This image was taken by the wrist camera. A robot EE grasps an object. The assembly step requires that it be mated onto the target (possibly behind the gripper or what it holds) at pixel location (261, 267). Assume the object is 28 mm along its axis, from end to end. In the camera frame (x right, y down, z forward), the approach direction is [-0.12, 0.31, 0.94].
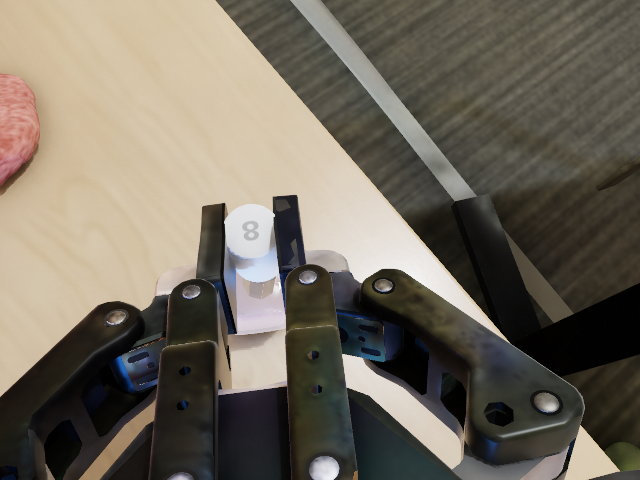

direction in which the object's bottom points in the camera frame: [0.00, 0.29, 0.96]

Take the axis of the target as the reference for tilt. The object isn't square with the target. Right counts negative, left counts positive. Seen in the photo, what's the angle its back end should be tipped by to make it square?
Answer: -6°

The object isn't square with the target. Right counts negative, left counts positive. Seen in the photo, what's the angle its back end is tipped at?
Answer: 6°

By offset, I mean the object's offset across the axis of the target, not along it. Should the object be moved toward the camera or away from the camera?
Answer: away from the camera

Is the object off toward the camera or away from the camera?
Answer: toward the camera
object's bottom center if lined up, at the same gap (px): (263, 244)
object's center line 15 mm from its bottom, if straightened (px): (260, 242)
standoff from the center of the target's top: 29.6 mm
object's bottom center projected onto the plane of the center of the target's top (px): (256, 278)
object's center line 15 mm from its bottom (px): (254, 243)
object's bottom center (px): (258, 256)

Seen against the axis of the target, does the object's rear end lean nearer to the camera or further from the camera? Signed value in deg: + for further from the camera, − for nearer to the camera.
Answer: -1
